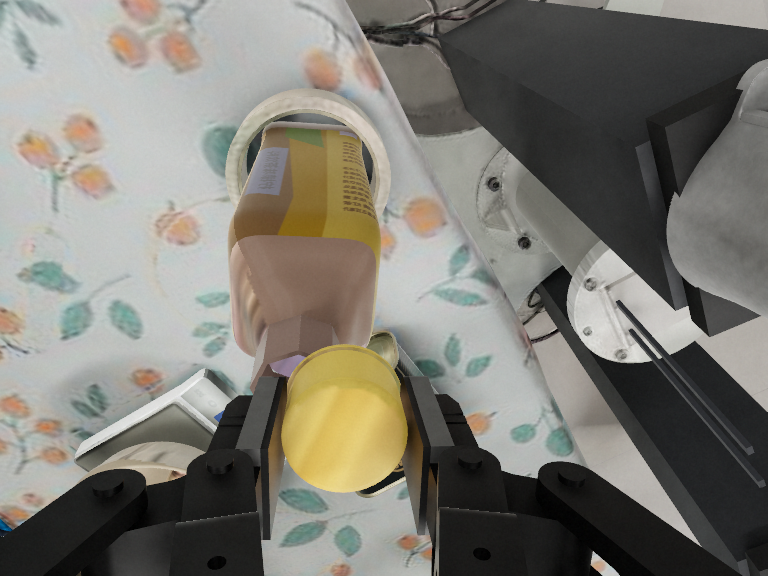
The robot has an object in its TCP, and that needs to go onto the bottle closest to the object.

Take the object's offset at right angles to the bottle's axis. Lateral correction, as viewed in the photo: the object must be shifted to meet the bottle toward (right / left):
Left

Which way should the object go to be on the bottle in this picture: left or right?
left

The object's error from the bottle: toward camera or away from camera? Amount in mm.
Toward camera, 0.9 mm.

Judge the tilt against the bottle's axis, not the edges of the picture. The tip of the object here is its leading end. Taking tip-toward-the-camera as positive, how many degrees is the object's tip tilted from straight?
-15 degrees

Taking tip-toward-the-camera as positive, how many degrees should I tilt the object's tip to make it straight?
15 degrees
